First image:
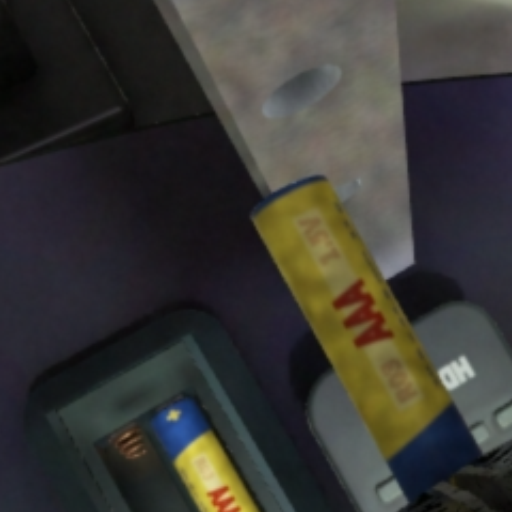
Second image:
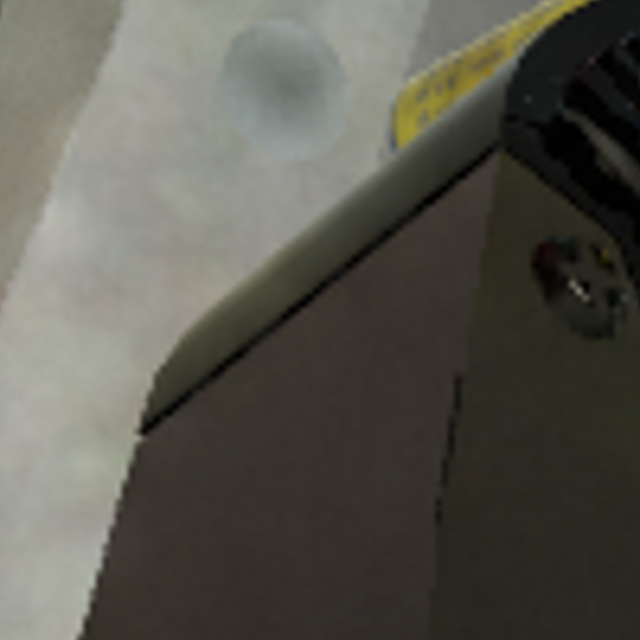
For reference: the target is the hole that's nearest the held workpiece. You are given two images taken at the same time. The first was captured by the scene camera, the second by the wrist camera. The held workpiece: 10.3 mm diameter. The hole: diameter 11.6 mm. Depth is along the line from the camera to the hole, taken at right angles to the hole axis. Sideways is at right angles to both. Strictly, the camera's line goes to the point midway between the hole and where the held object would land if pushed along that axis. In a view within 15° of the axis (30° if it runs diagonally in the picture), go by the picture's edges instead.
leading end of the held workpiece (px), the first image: (287, 193)
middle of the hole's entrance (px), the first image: (302, 91)
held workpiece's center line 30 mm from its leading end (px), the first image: (406, 406)
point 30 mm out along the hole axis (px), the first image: (422, 282)
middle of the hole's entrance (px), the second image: (286, 89)
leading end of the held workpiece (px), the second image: (441, 139)
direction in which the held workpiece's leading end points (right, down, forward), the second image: [-0.59, 0.36, 0.72]
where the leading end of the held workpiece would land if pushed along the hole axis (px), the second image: (361, 177)
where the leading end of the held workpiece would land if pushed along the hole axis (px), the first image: (238, 113)
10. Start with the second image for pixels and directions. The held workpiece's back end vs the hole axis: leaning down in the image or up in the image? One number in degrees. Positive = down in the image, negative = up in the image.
-1
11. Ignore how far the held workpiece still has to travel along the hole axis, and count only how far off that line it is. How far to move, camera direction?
2.5 mm toward the camera.
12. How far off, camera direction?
2.5 mm too far from the camera.
